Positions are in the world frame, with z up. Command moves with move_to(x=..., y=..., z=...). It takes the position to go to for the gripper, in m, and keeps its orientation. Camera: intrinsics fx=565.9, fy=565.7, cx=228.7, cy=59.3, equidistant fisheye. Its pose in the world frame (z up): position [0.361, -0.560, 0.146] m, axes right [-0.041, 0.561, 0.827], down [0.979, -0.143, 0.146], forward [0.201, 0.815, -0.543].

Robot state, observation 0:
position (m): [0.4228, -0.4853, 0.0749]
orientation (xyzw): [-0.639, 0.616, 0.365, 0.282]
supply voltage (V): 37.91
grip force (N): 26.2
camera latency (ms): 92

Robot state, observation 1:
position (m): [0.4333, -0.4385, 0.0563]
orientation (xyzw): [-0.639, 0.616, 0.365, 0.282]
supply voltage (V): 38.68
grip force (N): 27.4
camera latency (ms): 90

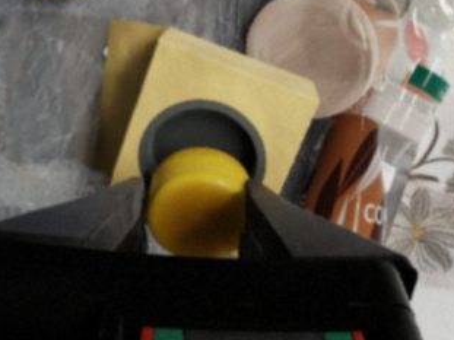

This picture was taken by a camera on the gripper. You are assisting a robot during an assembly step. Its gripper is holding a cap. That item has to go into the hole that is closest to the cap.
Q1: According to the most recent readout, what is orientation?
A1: [-0.639, 0.616, 0.365, 0.282]
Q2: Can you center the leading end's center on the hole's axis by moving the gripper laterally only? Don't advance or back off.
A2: move_to(x=0.4248, y=-0.4387, z=0.0560)
